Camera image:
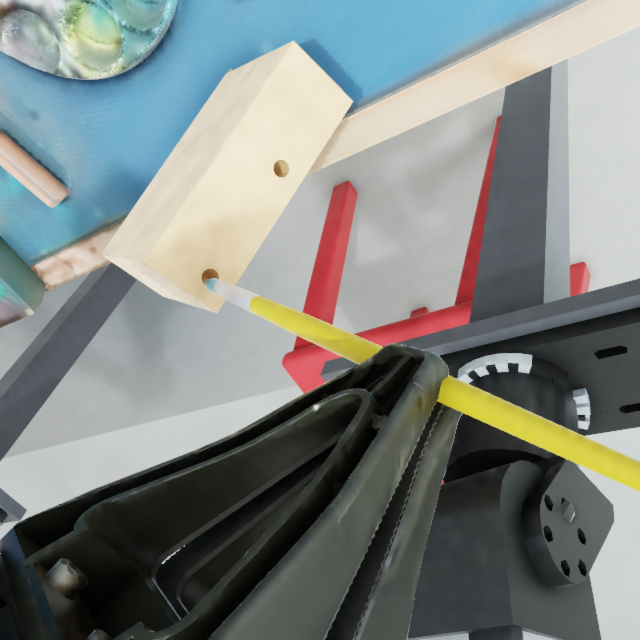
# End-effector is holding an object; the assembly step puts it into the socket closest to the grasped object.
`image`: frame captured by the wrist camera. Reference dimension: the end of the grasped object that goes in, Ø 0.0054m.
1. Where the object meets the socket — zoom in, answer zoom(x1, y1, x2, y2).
zoom(190, 230, 290, 330)
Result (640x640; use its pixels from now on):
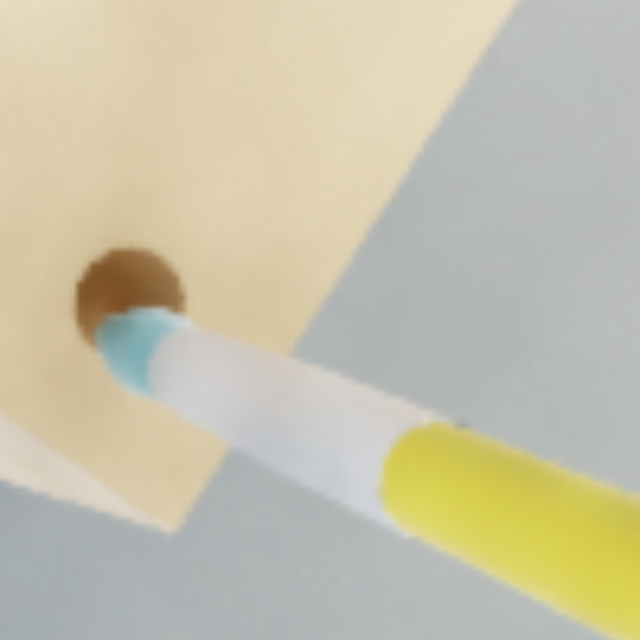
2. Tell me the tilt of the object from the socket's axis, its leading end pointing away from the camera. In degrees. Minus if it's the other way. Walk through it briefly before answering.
If it were straight, the object would be seen about 21° from end-on
It's seen about 20° from end-on
Its back end leans 21 - 20 = 1° closer to the camera, so its leading end points farther from the camera
Answer: 1
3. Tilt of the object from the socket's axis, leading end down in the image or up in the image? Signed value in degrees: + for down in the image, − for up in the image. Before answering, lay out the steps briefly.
Leading end at (112, 335)
50 mm back along its center line: (490, 504)
If it were straight, that would be at (537, 425)
The difference has a component of 86.9 px down in the image
At about 23.76 px/mm, that's 86.9 / 23.76 = 3.7 mm
Its back end leans asin(3.7 / 50) = 4° that way, so its leading end points up in the image
Answer: -4
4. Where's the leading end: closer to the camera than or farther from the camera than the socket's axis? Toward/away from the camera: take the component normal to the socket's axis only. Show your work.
Leading end at (112, 335), socket at (129, 305)
Gap along the axis ≈ 3.1 mm
Pushed straight in, it lands at (92, 331)
Its miss has a component of 31.9 px closer to the camera
Scale that way ≈ 17.96 px/mm
Offset = 31.9 / 17.96 = 1.8 mm
Answer: closer
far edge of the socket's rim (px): (184, 316)
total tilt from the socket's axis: 4°
